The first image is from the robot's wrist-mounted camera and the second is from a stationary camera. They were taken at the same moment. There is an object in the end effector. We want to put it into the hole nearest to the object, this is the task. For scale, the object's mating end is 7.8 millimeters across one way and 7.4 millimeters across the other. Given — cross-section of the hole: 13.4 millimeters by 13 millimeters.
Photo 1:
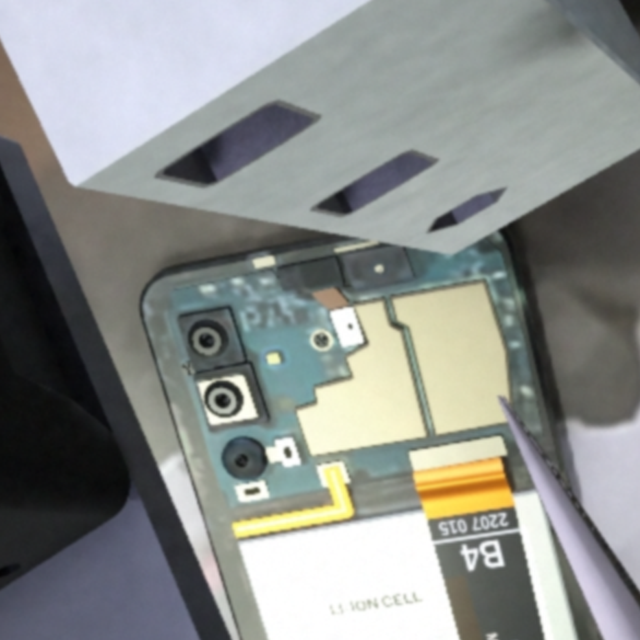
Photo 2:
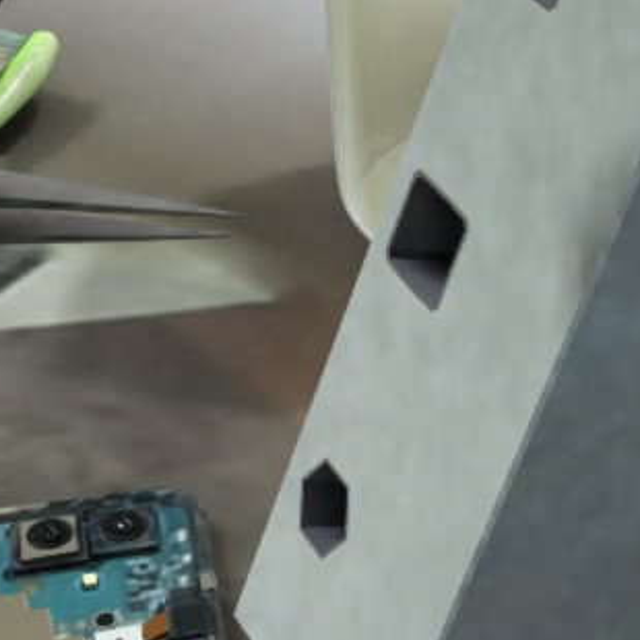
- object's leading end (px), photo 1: (500, 396)
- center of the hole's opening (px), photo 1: (375, 184)
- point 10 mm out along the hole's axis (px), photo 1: (411, 254)
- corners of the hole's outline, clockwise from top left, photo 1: (312, 207), (405, 151), (436, 162), (347, 215)
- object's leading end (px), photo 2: (232, 225)
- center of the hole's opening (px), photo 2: (426, 240)
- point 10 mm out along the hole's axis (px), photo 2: (362, 236)
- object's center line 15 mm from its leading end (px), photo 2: (126, 217)
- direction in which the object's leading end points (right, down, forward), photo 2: [0.77, 0.00, 0.63]
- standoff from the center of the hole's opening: 30.6 mm
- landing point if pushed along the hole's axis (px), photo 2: (437, 238)
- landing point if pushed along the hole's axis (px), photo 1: (385, 175)
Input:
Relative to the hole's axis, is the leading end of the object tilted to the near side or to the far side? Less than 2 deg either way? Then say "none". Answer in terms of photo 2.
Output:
far side
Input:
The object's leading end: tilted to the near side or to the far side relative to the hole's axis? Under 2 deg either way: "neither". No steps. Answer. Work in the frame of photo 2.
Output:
far side
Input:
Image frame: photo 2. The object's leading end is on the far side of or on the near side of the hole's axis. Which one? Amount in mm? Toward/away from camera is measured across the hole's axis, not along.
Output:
2.5 mm to the near side
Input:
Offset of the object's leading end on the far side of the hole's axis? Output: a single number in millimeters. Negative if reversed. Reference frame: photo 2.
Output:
-2.5
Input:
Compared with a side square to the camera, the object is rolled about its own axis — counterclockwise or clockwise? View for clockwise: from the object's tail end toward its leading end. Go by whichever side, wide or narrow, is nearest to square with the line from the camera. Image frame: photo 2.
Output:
clockwise
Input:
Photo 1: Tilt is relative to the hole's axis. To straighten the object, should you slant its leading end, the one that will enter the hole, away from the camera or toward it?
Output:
toward
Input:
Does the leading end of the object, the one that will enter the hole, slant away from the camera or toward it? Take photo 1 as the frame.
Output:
away
